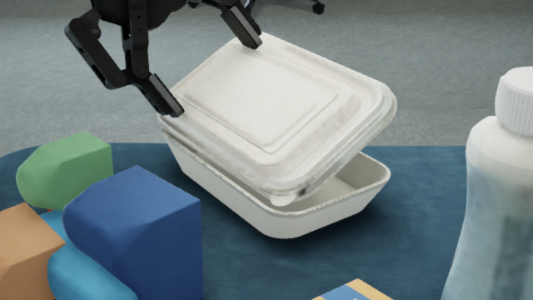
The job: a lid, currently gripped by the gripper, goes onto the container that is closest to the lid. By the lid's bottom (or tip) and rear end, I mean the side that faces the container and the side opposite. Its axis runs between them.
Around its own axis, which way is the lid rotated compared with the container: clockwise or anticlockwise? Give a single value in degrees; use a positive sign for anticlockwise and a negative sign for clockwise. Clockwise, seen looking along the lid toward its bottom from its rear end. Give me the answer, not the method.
1
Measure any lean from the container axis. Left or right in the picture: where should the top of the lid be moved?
Right
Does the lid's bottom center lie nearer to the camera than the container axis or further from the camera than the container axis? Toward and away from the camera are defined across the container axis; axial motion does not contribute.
Further
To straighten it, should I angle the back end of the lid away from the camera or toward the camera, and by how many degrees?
Away from the camera, 18 degrees
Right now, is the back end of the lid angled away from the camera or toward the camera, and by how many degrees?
Toward the camera, 18 degrees
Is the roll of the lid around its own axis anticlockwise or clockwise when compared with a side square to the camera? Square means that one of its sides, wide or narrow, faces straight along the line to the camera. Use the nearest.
Anticlockwise
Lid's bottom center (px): [269, 110]
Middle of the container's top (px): [270, 148]
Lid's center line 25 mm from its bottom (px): [258, 86]
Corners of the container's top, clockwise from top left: [151, 125], [261, 95], [404, 174], [282, 221]
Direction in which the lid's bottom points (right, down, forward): [0.35, 0.67, 0.66]
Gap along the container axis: 29 mm
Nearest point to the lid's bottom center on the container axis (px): [270, 115]
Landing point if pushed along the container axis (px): [269, 143]
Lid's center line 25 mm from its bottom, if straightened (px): [269, 80]
